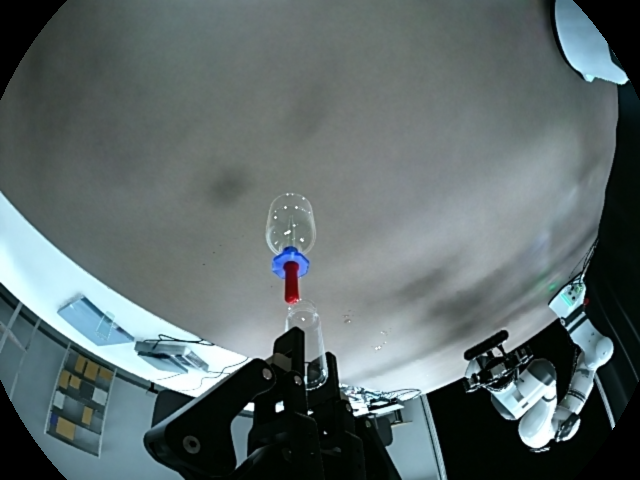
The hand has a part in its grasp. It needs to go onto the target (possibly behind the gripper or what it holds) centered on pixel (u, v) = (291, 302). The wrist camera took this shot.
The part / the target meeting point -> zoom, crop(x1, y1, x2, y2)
crop(240, 250, 340, 350)
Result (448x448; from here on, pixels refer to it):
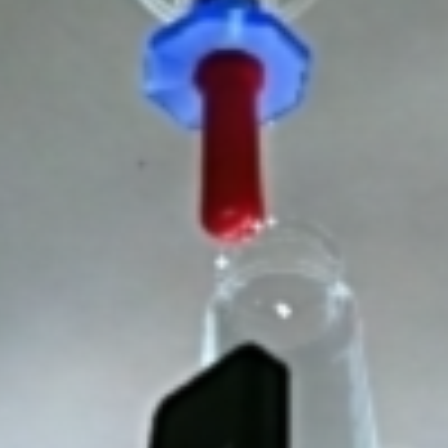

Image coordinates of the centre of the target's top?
(232, 235)

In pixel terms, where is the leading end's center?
(280, 264)

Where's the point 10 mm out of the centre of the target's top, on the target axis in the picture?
(233, 278)

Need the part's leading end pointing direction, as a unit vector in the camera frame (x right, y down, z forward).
[-0.08, -0.31, 0.95]

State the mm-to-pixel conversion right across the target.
5.2

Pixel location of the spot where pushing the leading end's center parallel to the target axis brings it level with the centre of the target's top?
(278, 233)

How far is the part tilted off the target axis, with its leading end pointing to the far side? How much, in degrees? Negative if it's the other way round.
+22

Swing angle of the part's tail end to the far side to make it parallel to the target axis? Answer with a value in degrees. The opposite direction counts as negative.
+22
